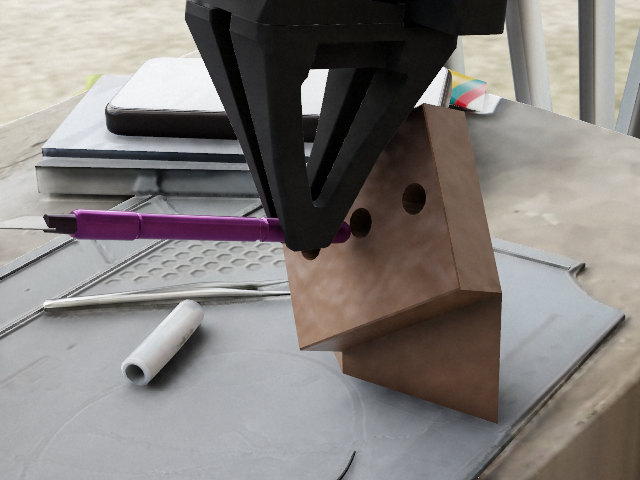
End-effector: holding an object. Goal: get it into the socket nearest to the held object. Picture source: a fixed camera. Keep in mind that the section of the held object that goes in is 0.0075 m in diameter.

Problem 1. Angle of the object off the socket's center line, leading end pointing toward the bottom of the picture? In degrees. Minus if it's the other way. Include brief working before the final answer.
Leading end at (346, 231)
50 mm back along its center line: (209, 228)
If it were straight, that would be at (225, 218)
The difference has a component of 11.7 px toward the bottom of the picture
At about 3.4 px/mm, that's 11.7 / 3.4 = 3.4 mm
Its tail end leans asin(3.4 / 50) = 4° that way, so its leading end points toward the top of the picture
Answer: -4
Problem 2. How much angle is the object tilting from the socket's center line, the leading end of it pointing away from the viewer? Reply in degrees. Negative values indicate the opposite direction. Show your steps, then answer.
If it were straight, the object would be seen about 45° from end-on
It's seen about 54° from end-on
Its tail end leans 54 - 45 = 9° away from the viewer, so its leading end points toward the viewer
Answer: -9
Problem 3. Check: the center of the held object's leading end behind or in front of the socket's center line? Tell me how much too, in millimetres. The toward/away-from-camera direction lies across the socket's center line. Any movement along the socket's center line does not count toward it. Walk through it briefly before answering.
Leading end at (346, 231), socket at (360, 223)
Gap along the axis ≈ 2.9 mm
Pushed straight in, it lands at (352, 232)
Its miss has a component of 6.8 px away from the viewer
Scale that way ≈ 2.24 px/mm
Offset = 6.8 / 2.24 = 3.0 mm
Answer: 3.0 mm behind
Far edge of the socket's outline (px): (349, 221)
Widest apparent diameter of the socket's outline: 31 px
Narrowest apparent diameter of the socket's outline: 22 px
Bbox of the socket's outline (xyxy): [349, 207, 371, 238]
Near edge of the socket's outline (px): (371, 224)
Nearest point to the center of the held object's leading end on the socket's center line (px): (354, 222)
